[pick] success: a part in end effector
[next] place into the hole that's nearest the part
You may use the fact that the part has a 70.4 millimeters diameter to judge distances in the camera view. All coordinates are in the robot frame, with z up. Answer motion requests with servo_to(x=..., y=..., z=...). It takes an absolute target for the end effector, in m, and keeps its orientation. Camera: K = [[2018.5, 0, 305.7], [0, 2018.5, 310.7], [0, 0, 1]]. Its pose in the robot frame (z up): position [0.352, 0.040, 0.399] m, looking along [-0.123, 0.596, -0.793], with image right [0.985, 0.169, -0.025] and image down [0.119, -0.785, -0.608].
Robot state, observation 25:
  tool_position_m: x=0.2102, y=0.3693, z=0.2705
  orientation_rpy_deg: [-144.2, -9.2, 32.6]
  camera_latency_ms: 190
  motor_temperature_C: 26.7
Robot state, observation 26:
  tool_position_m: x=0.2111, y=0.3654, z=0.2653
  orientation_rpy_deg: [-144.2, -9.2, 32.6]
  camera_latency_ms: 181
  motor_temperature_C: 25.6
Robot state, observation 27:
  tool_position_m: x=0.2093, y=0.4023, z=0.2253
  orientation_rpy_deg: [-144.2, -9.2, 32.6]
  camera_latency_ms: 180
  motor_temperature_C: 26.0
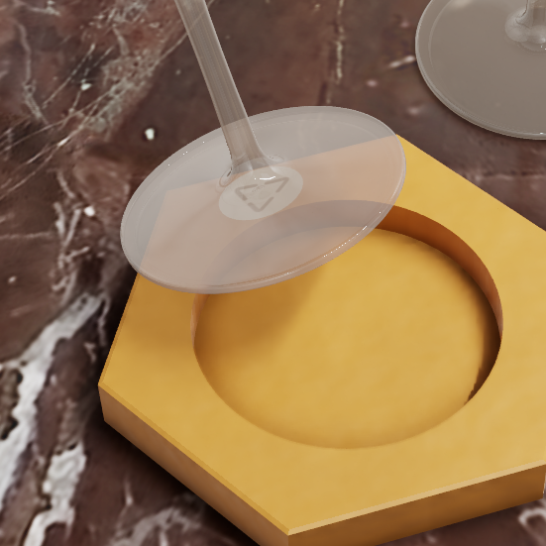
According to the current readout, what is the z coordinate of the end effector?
0.2253 m

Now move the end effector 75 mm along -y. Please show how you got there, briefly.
Now at x=0.2093, y=0.4023, z=0.2253
Move by x=0.0000, y=-0.0750, z=0.0000
x: 0.2093 + 0.0000 = 0.2093
y: 0.4023 - 0.0750 = 0.3273
z: 0.2253 + 0.0000 = 0.2253
Answer: servo_to(x=0.2093, y=0.3273, z=0.2253)

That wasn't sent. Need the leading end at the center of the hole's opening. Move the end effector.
servo_to(x=0.2319, y=0.3850, z=0.2056)
